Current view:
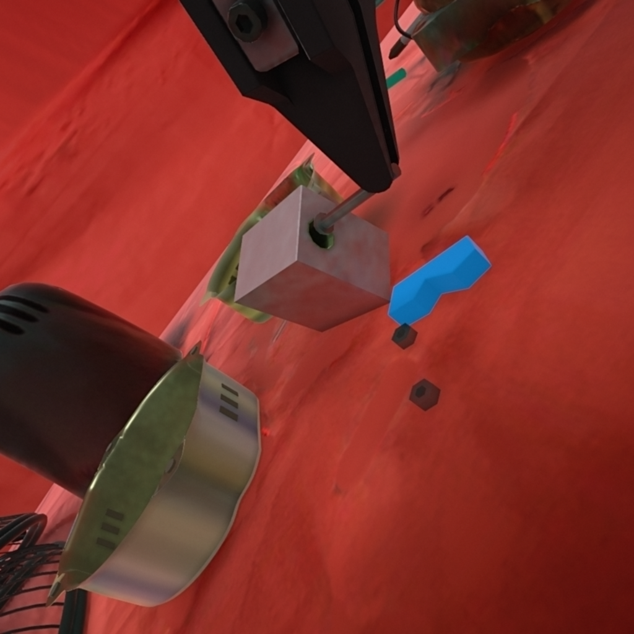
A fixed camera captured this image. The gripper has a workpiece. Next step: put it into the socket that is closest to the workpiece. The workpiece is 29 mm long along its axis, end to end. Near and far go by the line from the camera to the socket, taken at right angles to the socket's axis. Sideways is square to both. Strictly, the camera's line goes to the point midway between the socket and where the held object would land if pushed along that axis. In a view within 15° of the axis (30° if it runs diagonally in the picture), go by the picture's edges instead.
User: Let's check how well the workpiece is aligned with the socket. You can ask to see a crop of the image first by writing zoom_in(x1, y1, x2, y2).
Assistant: zoom_in(270, 190, 390, 310)
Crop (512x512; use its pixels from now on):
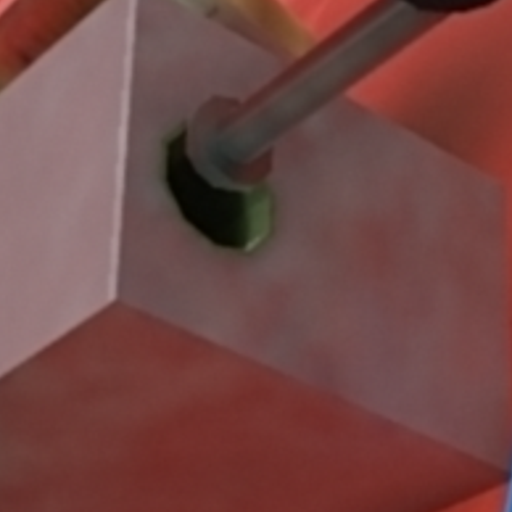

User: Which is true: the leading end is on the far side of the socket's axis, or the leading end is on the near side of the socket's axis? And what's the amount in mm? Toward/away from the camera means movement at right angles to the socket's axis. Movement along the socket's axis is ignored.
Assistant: 1.5 mm to the near side

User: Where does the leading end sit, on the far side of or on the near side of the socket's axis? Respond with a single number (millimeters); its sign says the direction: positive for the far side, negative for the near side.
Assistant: -1.5

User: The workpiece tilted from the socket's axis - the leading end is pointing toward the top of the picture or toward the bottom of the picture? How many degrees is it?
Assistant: 1 degree down

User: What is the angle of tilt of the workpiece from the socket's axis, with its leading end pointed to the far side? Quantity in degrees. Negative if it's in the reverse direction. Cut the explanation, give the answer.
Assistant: 1

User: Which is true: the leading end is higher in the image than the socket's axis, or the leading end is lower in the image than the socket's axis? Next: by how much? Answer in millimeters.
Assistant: 1.9 mm higher

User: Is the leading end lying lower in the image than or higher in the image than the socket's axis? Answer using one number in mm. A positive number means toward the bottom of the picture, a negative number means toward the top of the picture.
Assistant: -1.9
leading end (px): [212, 157]
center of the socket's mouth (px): [218, 188]
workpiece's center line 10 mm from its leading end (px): [312, 82]
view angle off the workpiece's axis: 48 degrees
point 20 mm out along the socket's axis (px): [433, 38]
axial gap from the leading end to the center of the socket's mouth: 2.4 mm
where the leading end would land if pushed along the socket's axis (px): [190, 173]
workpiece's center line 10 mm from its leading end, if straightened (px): [315, 83]
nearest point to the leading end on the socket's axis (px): [241, 172]
